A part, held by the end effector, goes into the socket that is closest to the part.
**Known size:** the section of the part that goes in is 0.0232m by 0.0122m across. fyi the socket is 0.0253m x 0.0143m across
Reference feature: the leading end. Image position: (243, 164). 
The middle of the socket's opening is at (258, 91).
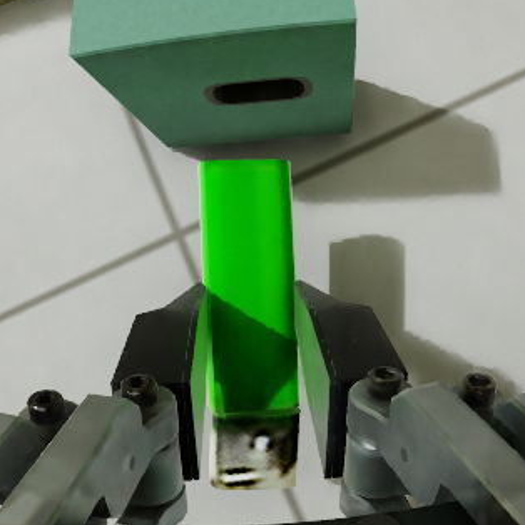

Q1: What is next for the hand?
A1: Swing the part's rear end 6 deg nearer to the camera, pivoting on its leading end. Twist it 18 deg anticlockwise, as seen from its rear end. Move the part 4.7 mm to the right and 6.3 mm further from the camera. Then guide it straight in.

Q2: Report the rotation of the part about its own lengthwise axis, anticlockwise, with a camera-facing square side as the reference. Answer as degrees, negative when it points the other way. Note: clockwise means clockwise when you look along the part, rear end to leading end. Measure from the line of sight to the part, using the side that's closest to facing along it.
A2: -9

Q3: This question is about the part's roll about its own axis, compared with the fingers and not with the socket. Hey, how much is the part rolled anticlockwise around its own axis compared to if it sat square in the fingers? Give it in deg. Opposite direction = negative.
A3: -8
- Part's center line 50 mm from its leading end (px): (250, 361)
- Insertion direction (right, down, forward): [-0.02, -0.99, 0.17]
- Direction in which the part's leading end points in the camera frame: [-0.03, -1.00, 0.07]
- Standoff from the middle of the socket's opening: 22.2 mm
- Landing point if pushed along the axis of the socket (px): (240, 83)
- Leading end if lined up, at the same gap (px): (262, 169)
